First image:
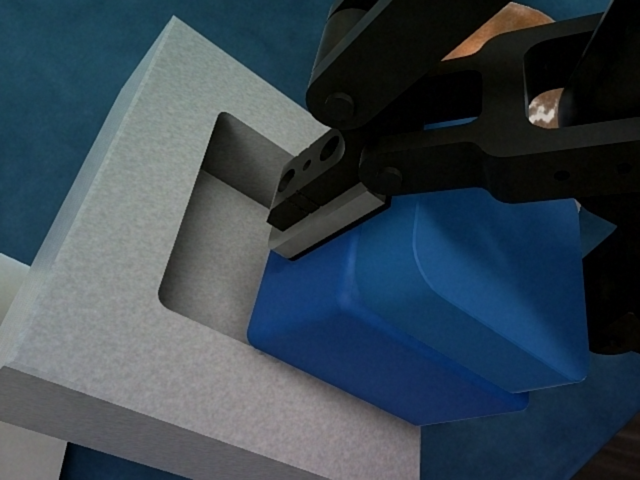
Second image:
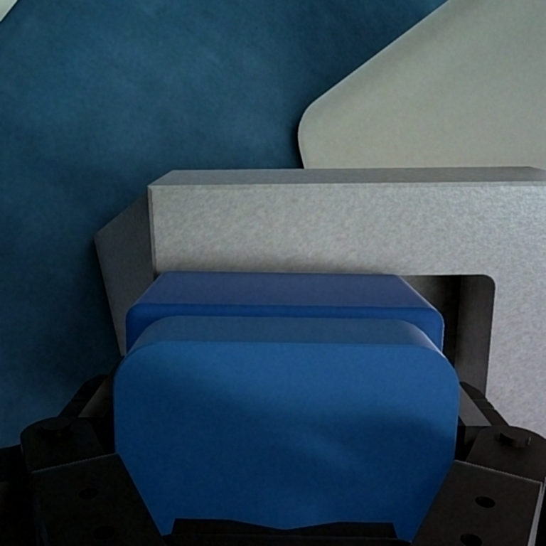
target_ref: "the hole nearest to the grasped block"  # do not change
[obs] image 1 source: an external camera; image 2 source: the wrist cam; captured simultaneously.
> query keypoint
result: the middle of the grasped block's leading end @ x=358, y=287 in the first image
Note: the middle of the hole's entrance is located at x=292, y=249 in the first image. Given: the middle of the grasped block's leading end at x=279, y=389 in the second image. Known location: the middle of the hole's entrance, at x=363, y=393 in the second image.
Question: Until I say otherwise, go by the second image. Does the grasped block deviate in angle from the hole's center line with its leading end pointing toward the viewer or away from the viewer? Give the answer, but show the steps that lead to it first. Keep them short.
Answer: Leading end at x=279, y=389
50 mm back along its center line: x=283, y=491
If it were straight, that would be at x=282, y=507
The difference has a component of 15.6 px toward the viewer
At about 4.58 px/mm, that's 15.6 / 4.58 = 3.4 mm
Its tail end leans asin(3.4 / 50) = 4° that way, so its leading end points away from the viewer
So: away

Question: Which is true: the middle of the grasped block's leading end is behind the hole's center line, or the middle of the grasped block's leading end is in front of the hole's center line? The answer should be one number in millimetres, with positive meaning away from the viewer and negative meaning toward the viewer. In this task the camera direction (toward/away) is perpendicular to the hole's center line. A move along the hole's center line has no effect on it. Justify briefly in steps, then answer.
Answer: The second image: leading end at x=279, y=389, hole at x=363, y=393
The first image: leading end at x=358, y=287, hole at x=292, y=249
Let g be the gap along the axis, d the offset away from the second image's camera, and s the offset to the right in the second image
s ≈ -22.7 mm
In the second image it looks -7.5 mm out along the axis: 0.47 g + 0.88 d + 0.13 s = -7.5
In the first image it looks 10.7 mm out along the axis: 0.71 g + 0.48 d - 0.51 s = 10.7
Solving: g = 3.5 mm, d = -7.1 mm
So: -7.1

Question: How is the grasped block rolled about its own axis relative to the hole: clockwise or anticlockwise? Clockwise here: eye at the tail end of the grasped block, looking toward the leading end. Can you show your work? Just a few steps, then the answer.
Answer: Across its leading end, its midline runs from x=158, y=388 to x=398, y=391
Matched to the hole, that would run from x=159, y=391 to x=398, y=388
So it's rolled about 2° clockwise
So: clockwise

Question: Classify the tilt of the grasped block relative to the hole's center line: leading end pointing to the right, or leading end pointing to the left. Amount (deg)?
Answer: left, 1 degree

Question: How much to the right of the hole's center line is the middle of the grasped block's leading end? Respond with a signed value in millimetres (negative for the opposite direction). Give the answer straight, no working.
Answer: -22.7

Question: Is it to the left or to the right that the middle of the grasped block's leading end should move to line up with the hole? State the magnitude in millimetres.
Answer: right, 22.7 mm
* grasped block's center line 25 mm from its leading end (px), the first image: x=419, y=262
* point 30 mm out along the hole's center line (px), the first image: x=362, y=204
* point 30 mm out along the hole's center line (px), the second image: x=383, y=452
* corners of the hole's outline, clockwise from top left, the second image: x=238, y=277, x=496, y=274, x=476, y=498, x=244, y=500
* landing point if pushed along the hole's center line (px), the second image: x=278, y=384
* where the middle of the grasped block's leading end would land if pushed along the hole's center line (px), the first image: x=351, y=291
